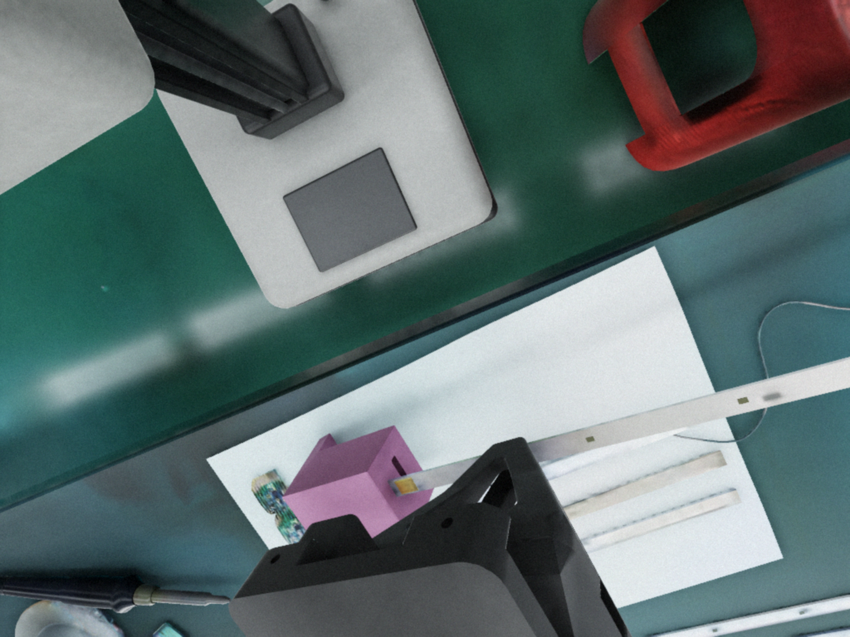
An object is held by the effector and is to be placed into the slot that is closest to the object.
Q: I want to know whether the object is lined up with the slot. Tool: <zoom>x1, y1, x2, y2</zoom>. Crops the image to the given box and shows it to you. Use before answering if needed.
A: <zoom>320, 420, 450, 550</zoom>
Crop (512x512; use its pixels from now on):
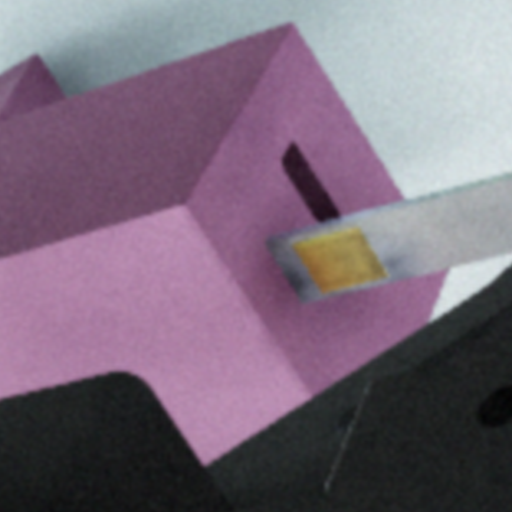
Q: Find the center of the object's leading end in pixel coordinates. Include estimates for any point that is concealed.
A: (285, 269)
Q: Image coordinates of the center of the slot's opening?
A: (310, 189)
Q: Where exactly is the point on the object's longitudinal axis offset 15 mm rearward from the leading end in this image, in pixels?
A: (390, 243)
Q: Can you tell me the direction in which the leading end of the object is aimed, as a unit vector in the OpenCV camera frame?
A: [-0.82, 0.37, 0.44]
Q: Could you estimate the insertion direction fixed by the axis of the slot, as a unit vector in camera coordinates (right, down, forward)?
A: [-0.82, 0.38, 0.43]
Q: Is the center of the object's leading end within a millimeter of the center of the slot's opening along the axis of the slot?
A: Yes
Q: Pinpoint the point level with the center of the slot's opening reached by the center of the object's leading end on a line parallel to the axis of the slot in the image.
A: (282, 270)
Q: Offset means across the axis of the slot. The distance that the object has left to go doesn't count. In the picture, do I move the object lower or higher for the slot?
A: Move it higher in the picture.
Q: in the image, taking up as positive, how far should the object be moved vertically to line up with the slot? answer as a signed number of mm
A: +8.1 mm
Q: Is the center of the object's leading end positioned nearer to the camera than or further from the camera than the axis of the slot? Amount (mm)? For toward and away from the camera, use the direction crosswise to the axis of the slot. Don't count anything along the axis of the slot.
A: 9.4 mm nearer
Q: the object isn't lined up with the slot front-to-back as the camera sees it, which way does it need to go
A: back, away from the camera
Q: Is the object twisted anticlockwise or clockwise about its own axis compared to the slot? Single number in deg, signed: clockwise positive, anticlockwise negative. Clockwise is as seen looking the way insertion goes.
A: 1
